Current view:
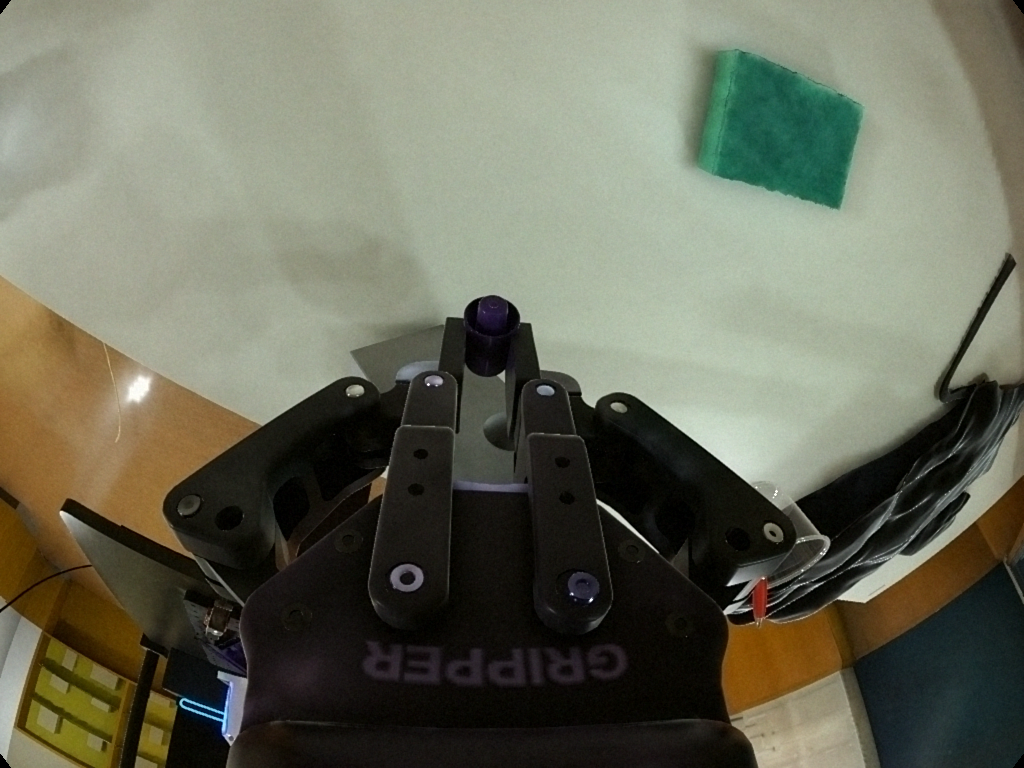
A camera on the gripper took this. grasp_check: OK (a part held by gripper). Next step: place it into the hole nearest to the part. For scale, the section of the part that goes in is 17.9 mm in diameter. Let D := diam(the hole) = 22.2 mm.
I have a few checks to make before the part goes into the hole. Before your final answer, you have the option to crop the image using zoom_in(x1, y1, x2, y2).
zoom_in(300, 180, 600, 480)
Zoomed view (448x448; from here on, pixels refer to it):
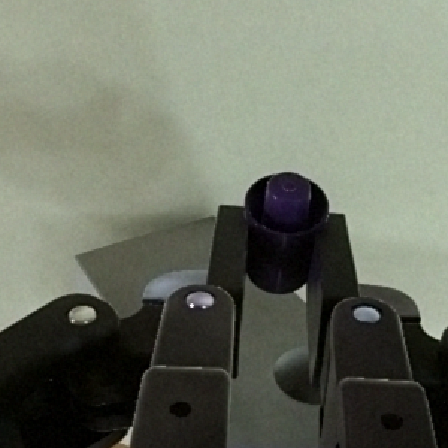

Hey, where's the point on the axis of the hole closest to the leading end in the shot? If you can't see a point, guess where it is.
(330, 284)

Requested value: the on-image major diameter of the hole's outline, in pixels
82

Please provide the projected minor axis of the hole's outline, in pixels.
57

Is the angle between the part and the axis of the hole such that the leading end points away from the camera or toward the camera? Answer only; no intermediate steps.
Away

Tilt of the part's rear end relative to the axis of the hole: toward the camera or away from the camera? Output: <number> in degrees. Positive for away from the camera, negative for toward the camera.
-17

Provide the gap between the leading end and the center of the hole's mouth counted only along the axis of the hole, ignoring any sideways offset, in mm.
31.1

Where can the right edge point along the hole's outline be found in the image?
(354, 380)

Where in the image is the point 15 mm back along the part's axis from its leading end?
(283, 228)

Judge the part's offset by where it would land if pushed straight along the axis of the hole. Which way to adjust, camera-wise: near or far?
Near.

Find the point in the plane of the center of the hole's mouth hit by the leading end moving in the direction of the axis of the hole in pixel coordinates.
(268, 358)

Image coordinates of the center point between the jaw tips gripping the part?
(280, 250)

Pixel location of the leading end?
(278, 267)

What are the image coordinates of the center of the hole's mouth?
(314, 374)

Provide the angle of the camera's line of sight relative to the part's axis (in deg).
37

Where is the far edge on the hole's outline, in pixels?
(317, 347)

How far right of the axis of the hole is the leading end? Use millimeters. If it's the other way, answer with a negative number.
-13.1

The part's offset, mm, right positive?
-13.1 mm

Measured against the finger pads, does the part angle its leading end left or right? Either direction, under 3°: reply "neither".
neither
